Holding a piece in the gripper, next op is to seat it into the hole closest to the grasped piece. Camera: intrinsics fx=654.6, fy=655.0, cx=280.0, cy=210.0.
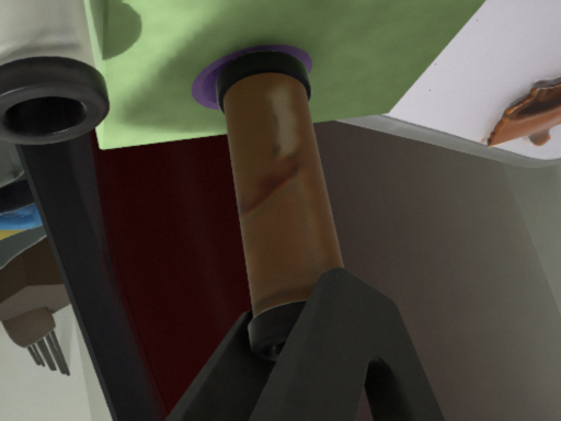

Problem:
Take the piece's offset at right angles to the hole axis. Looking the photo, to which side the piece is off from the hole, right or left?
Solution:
Right
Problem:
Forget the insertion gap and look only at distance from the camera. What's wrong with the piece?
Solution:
Too close to the camera.
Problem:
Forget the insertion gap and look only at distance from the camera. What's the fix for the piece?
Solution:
Move it away from the camera.
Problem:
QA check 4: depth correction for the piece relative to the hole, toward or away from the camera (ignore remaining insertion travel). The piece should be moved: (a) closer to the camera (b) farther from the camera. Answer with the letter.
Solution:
b
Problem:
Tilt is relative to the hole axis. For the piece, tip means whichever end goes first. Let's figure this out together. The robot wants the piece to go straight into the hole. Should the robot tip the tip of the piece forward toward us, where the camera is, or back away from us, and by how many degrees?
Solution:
Forward toward us, 12 degrees.
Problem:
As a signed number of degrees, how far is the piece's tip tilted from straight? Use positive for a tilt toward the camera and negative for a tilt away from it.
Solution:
-12°
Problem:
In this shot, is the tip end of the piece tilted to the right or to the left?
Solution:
It's tilted to the right.
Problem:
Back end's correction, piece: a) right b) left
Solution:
a
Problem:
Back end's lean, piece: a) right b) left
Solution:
b
